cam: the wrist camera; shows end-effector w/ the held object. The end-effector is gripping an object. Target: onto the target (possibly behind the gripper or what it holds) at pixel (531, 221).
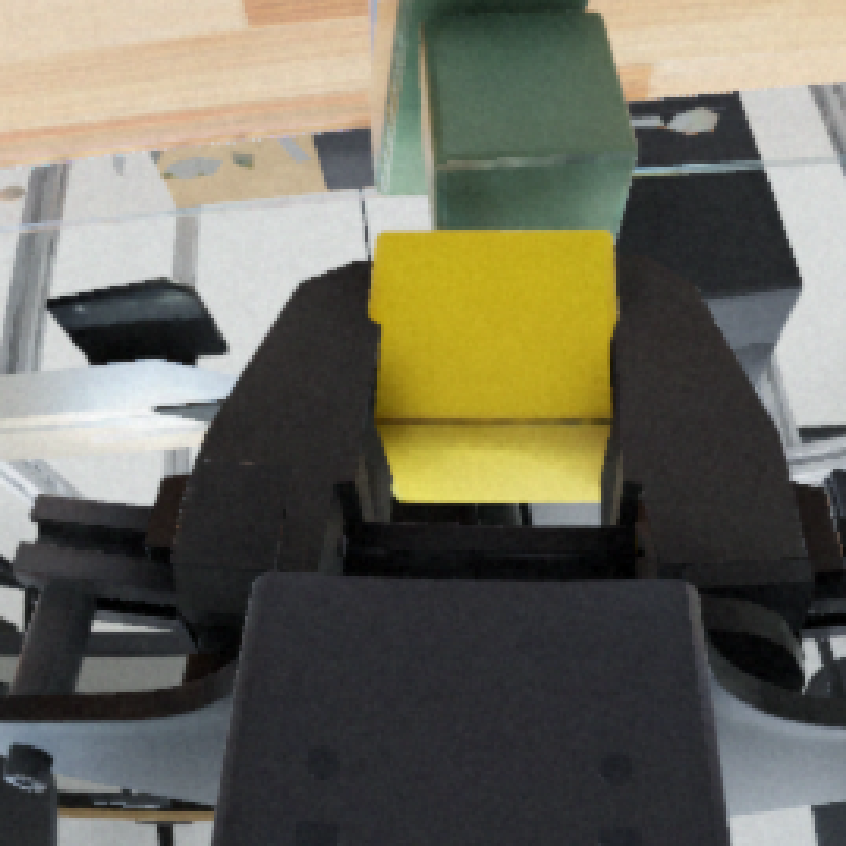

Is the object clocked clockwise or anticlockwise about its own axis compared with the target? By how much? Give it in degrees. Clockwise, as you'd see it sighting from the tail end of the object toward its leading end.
Anticlockwise, 5 degrees
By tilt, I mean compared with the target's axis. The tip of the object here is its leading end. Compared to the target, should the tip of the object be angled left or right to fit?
Left.
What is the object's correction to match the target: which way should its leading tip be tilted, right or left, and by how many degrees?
Left, 8 degrees
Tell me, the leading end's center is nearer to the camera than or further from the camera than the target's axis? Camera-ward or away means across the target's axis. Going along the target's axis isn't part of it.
Nearer
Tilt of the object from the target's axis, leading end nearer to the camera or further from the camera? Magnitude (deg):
Further, 1 degree
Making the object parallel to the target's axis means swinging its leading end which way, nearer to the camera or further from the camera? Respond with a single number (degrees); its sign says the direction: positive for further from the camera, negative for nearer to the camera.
-1
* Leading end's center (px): [499, 287]
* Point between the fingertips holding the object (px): [498, 318]
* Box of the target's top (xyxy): [433, 151, 642, 281]
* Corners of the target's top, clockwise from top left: [433, 164], [642, 151], [612, 267], [435, 281]
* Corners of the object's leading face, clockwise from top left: [375, 226], [614, 225], [604, 336], [404, 337]
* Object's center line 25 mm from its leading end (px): [496, 459]
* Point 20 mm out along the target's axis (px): [552, 342]
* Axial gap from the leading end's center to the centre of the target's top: 12.4 mm
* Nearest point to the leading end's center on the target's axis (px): [543, 293]
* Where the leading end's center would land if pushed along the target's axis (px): [489, 213]
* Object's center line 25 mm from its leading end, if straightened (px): [524, 458]
